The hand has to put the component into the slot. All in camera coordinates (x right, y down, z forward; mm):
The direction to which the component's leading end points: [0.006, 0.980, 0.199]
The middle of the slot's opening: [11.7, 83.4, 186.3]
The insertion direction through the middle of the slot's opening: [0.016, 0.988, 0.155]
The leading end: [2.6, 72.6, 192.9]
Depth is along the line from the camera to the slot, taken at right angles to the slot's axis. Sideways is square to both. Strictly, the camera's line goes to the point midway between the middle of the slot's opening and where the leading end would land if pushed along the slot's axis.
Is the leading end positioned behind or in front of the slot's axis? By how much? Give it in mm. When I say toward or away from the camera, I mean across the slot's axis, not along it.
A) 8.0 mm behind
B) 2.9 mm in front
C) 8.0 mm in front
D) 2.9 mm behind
A
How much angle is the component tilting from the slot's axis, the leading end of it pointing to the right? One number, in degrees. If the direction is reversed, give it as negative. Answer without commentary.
-0.7
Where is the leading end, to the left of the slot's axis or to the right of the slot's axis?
Left
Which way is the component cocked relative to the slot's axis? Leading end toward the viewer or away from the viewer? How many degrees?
Away, 2.6 degrees
